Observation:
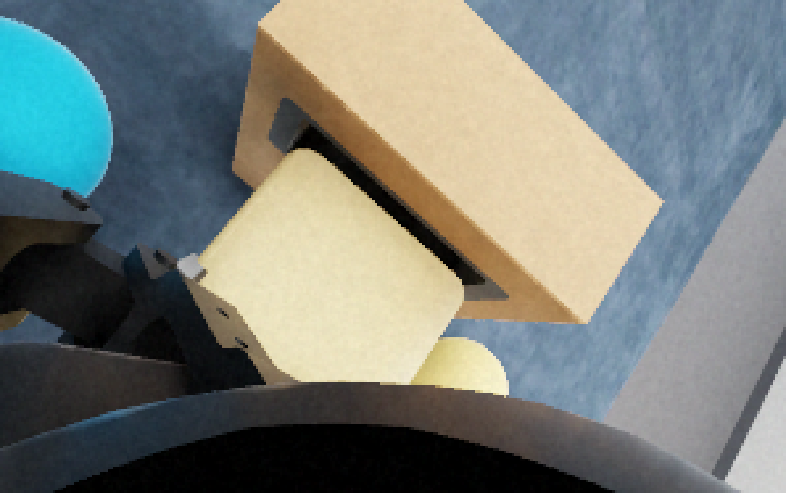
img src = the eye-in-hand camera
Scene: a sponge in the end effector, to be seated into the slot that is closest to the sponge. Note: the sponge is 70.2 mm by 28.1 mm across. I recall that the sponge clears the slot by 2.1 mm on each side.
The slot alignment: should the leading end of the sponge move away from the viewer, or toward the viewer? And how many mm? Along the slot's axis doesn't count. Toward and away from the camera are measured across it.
Hard to tell from this view: probably between 8 mm toward and 2 mm away. A closer look or another angle would help.

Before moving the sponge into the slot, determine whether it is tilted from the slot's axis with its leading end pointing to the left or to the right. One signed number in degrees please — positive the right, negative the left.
-1

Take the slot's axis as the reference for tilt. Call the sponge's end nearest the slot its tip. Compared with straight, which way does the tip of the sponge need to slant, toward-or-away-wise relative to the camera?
Toward the camera

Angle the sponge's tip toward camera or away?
toward

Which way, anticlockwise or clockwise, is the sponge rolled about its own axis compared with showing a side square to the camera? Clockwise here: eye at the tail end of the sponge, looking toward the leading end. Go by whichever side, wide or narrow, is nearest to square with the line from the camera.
Clockwise

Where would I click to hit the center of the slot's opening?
(381, 213)

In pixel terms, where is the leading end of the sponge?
(375, 222)

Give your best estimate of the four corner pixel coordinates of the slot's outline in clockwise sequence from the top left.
(303, 116), (489, 283), (441, 287), (285, 151)

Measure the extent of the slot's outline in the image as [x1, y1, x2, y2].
[285, 116, 489, 287]

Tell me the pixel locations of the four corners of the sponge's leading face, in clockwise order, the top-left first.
(311, 142), (467, 281), (426, 285), (291, 168)

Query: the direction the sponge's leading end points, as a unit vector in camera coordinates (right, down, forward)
[0.59, -0.77, 0.24]

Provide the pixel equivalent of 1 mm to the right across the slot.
3.1

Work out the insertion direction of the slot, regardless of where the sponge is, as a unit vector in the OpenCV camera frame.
[0.60, -0.77, 0.21]

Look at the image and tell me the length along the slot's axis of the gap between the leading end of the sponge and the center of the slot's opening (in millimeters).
3 mm

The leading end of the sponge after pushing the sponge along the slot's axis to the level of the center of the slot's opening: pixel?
(382, 214)
